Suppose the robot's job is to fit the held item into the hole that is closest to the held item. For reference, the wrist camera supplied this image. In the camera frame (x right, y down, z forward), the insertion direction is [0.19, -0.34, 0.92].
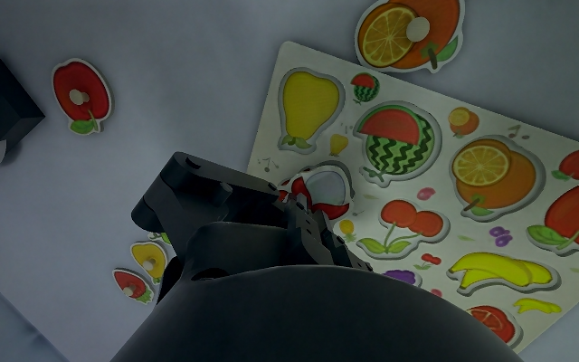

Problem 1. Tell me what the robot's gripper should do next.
Tilt the held item's rear end 3° left and 6° to the far side, pivoting on its leading end. Shift the held item 2.9 mm right and 2.7 mm to the far side. Then slide it straight in.

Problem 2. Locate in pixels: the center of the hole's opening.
(313, 198)

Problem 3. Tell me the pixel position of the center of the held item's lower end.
(307, 208)

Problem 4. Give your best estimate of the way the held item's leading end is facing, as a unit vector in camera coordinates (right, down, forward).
[0.11, -0.27, 0.96]

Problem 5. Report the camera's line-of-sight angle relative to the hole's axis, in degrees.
25°

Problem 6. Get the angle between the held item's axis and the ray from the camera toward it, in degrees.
22°

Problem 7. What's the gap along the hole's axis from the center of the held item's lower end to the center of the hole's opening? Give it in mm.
26.3 mm

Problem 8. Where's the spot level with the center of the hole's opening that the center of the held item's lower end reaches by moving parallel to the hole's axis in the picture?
(311, 194)

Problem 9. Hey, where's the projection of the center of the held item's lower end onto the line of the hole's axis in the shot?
(310, 212)
